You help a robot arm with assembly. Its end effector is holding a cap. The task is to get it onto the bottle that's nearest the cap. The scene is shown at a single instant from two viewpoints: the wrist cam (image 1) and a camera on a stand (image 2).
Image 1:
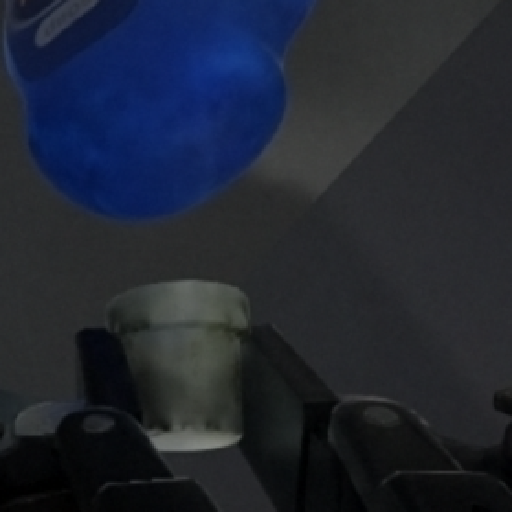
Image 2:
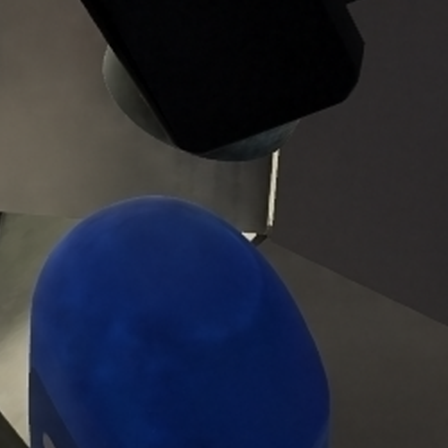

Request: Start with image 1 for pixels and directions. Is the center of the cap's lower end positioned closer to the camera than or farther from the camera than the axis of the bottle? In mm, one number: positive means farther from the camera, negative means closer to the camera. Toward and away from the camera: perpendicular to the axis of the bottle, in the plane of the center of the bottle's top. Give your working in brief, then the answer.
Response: Image 1: leading end at (175, 305), bottle at (171, 181)
Image 2: leading end at (199, 92), bottle at (164, 238)
Let g be the gap along the axis, d the offset away from image 1's camera, and s the offset to the right in image 1
s ≈ -2.3 mm
In image 1 it looks 22.1 mm out along the axis: 0.69 g + 0.73 d + 0.01 s = 22.1
In image 2 it looks 4.7 mm across the axis (right is positive): 1.0 d + 0.06 s = 4.7
Solving: g = 26.9 mm, d = 4.8 mm
Final answer: 4.8
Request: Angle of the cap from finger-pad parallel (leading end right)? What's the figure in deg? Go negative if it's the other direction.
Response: 1
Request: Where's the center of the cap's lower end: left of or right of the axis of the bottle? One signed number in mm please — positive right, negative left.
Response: -2.3
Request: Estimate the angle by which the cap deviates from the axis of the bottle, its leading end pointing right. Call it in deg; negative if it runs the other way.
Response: 3
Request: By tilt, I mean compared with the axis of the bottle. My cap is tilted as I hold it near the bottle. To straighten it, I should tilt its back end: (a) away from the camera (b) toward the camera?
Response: b
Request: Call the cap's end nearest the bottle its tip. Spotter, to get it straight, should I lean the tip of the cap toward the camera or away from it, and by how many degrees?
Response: Away from the camera, 19°
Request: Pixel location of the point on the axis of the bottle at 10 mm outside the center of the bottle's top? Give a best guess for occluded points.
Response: (176, 218)
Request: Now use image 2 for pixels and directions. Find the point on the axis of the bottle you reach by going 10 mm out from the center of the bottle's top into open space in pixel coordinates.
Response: (163, 185)
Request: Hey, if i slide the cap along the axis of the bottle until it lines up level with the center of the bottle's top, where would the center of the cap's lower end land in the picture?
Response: (196, 250)
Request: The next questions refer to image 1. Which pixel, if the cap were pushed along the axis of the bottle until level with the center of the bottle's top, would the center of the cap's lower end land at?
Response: (162, 201)
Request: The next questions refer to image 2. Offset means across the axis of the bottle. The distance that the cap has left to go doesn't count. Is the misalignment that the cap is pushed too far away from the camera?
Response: No
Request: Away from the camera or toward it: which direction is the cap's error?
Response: Toward the camera.
